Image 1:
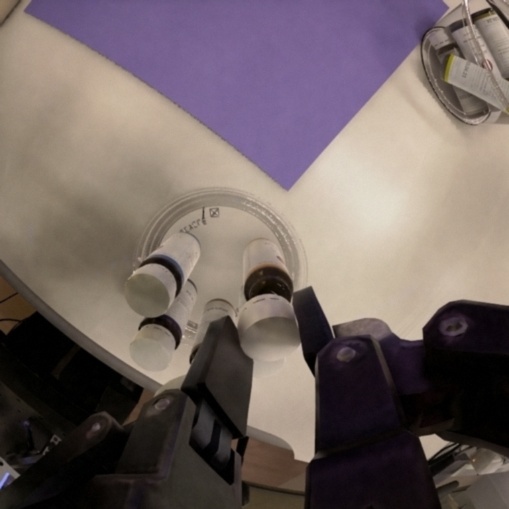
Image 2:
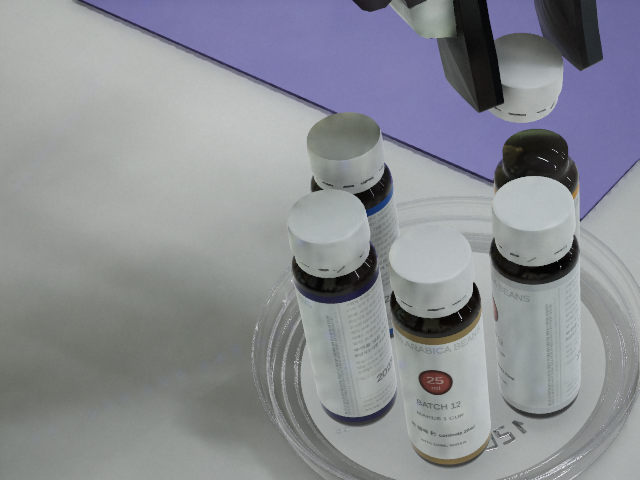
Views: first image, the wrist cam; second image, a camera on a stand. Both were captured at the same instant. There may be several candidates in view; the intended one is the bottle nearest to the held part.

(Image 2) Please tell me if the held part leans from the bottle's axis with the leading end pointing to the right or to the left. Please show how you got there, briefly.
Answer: Leading end at (519, 95)
10 mm back along its center line: (522, 69)
If it were straight, that would be at (518, 65)
The difference has a component of 3.8 px to the right
At about 3.8 px/mm, that's 3.8 / 3.8 = 1.0 mm
Its rear end leans asin(1.0 / 10) = 6° that way, so its leading end points to the left
Final answer: Left

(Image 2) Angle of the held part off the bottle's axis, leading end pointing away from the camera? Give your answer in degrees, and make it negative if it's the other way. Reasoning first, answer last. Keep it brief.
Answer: If it were straight, the held part would be seen about 51° from end-on
It's seen about 44° from end-on
Its rear end leans 51 - 44 = 7° nearer to the camera, so its leading end points further from the camera
Final answer: 7

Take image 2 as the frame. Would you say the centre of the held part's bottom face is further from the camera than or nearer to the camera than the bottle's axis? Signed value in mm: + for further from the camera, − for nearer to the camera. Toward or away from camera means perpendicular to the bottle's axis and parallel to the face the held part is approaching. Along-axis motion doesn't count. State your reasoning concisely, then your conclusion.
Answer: Image 2: leading end at (519, 95), bottle at (535, 149)
Image 1: leading end at (265, 316), bottle at (270, 299)
Let g be the gap along the axis, d the offset away from image 2's camera, and s the offset to the right in image 2
s ≈ -3.7 mm
In image 2 it looks 15.0 mm out along the axis: 0.75 g + 0.66 d = 15.0
In image 1 it looks 5.9 mm out along the axis: 0.46 g - 0.86 d + 0.24 s = 5.9
Solving: g = 18.3 mm, d = 1.9 mm
Final answer: 1.9

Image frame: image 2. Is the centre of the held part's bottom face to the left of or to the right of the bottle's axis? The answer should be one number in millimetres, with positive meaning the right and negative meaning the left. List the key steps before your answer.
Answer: Leading end at (519, 95), bottle at (535, 149)
Gap along the axis ≈ 18.4 mm
Pushed straight on, it lands at (521, 146)
Its miss has a component of 13.3 px to the left
Scale that way ≈ 3.61 px/mm
Offset = 13.3 / 3.61 = 3.7 mm
Final answer: -3.7
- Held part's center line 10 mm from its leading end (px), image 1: (270, 334)
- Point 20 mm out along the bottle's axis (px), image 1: (275, 323)
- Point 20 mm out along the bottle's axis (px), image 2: (533, 94)
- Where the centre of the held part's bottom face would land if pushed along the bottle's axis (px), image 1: (262, 295)
